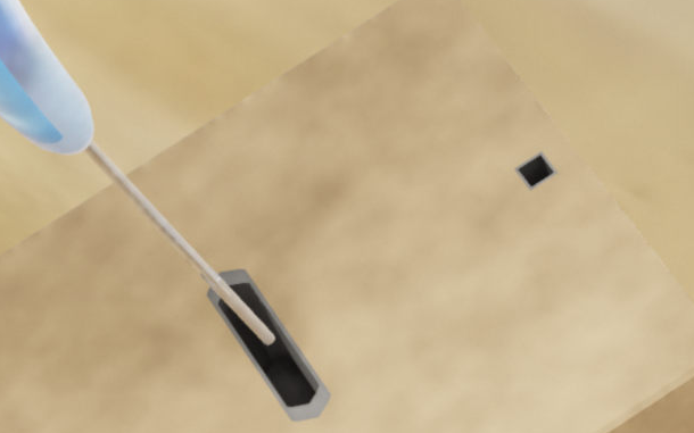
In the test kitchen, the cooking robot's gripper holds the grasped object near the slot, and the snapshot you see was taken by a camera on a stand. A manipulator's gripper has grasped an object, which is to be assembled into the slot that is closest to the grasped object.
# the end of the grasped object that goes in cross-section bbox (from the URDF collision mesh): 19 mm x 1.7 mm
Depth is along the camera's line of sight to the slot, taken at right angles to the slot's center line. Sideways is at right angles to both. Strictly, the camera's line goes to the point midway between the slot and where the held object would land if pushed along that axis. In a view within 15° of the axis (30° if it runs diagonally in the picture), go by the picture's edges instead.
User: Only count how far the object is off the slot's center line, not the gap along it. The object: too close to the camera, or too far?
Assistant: Too far

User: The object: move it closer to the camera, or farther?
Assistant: Closer

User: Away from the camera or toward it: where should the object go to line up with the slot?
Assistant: Toward it

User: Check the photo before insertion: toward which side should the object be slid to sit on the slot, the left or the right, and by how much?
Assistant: The right, 1.1 mm

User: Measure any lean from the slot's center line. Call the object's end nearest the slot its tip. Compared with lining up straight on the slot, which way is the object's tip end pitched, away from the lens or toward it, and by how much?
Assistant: Away from the lens, 5.3°

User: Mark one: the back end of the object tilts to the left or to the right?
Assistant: left

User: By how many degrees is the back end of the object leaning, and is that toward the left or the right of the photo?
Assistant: 6.7°, toward the left.

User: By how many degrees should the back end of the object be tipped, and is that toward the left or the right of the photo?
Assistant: 6.7°, toward the right.

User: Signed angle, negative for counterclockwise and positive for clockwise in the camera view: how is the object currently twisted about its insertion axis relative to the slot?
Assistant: -7.9°

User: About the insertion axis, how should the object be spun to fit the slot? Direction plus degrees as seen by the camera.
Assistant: CW 7.9°

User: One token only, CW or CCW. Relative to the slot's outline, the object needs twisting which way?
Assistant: CW
